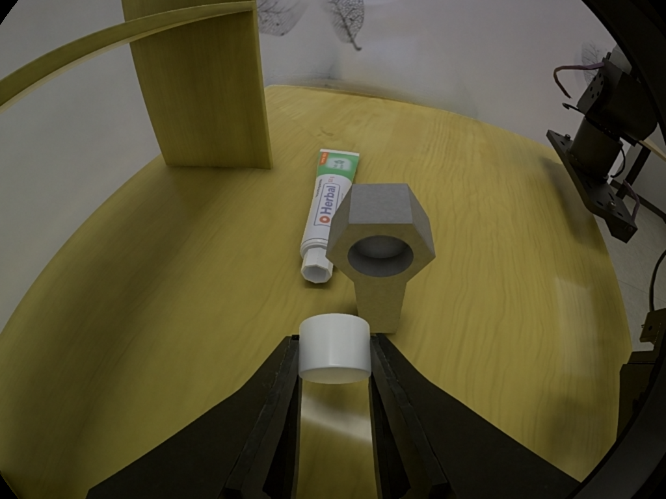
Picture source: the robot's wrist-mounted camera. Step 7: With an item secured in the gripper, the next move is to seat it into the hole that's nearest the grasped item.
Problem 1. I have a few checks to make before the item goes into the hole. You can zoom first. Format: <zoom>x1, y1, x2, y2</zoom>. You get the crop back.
<zoom>210, 160, 470, 420</zoom>
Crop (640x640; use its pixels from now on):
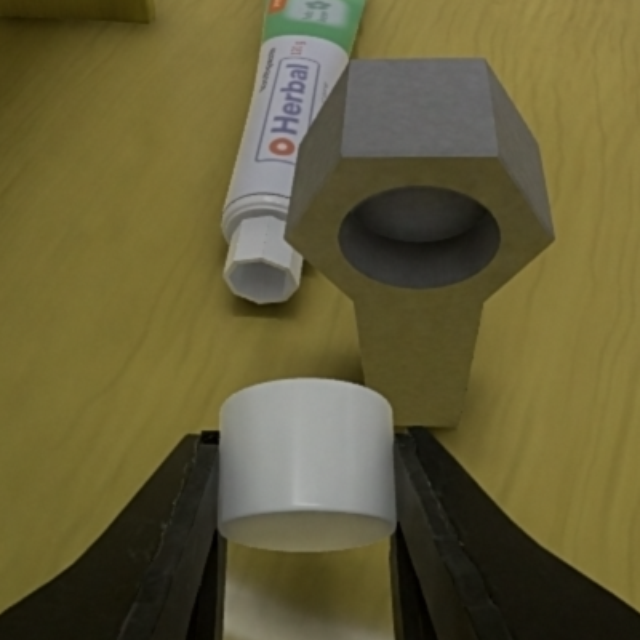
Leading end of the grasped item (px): (306, 415)
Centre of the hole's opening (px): (419, 242)
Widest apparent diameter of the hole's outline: 162 px
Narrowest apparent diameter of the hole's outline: 103 px
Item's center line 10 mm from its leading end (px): (306, 478)
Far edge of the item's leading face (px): (308, 446)
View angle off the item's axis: 66 degrees
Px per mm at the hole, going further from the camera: 3.9
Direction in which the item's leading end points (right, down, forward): [0.00, -0.76, 0.65]
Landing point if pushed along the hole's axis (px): (324, 258)
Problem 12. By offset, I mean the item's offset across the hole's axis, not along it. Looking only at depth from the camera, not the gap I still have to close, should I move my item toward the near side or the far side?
Toward the near side.
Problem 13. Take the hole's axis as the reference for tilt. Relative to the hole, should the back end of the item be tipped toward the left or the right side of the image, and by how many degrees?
Toward the left side, 6 degrees
